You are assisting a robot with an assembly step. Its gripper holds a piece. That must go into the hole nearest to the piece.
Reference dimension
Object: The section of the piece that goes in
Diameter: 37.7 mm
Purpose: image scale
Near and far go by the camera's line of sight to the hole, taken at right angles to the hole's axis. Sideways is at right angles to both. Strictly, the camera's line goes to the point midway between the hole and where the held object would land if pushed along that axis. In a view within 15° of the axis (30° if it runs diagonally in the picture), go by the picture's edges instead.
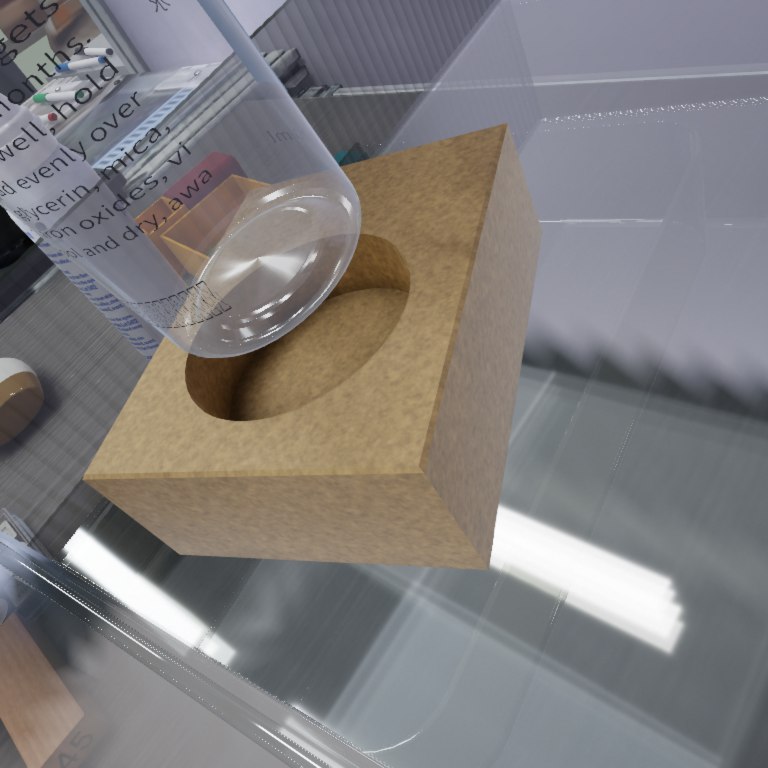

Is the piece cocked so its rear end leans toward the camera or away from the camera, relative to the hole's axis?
toward

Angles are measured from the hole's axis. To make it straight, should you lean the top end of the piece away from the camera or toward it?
away

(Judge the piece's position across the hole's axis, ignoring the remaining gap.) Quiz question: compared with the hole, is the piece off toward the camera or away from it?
Away from it

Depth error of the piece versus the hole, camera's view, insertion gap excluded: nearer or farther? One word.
farther

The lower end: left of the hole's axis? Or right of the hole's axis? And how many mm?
right, 1.3 mm

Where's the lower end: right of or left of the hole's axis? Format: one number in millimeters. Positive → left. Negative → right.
-1.3

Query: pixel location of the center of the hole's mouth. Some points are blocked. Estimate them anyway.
(293,318)

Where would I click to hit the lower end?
(267,267)

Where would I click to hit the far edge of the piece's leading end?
(234,222)

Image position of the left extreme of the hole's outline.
(187,391)

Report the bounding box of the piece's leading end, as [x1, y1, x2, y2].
[179, 182, 365, 363]

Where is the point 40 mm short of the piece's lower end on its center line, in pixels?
(67,55)

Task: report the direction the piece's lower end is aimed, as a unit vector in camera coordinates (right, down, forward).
[0.47, 0.51, 0.72]

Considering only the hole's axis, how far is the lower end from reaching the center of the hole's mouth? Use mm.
9.9 mm

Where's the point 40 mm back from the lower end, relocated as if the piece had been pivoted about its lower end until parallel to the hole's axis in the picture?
(99,25)

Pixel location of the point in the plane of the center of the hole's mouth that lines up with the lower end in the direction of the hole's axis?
(297,310)

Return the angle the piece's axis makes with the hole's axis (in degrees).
8°
